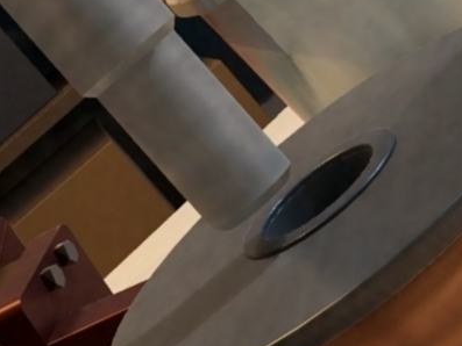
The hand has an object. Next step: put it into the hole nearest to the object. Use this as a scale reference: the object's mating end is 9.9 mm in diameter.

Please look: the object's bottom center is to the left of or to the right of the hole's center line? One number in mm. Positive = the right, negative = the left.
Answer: -5

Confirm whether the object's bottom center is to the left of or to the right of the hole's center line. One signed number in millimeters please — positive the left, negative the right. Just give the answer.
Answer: 5

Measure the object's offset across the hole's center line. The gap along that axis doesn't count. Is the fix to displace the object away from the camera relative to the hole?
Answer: Yes

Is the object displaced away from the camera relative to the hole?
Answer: No

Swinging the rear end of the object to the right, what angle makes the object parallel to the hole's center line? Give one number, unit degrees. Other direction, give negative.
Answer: 0

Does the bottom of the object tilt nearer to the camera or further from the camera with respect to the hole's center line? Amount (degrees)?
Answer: 7° nearer

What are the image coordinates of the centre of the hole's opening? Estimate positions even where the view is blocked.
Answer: [315, 191]

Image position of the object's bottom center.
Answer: [257, 203]

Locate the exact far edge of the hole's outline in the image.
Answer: [303, 178]

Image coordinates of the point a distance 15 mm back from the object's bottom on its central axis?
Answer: [155, 87]

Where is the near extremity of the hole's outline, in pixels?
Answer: [330, 205]

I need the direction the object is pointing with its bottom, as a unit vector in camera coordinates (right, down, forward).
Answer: [0.66, 0.75, -0.01]

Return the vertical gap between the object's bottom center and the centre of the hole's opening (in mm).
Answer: 4

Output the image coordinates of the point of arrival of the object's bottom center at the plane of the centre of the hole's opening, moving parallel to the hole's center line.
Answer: [281, 230]

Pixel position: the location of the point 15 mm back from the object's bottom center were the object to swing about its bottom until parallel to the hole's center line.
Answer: [156, 87]

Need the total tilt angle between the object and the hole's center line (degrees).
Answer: 7
